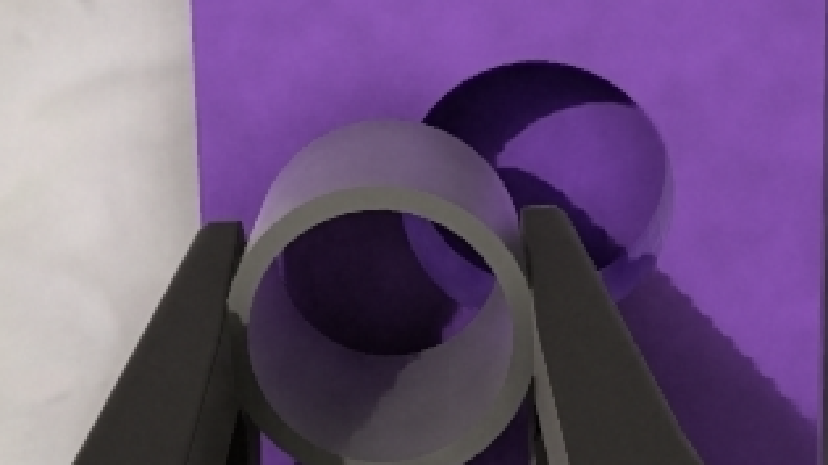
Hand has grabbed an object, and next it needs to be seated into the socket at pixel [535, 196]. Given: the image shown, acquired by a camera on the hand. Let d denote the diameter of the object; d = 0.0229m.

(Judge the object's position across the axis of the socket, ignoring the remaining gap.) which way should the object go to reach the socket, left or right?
right
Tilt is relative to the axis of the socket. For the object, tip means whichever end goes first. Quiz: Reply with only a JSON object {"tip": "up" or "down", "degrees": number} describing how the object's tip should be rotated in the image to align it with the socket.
{"tip": "down", "degrees": 2}
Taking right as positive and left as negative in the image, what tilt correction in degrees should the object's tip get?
5°
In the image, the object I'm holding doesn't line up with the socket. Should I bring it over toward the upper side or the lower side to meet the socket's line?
upper
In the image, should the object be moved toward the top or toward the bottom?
Top
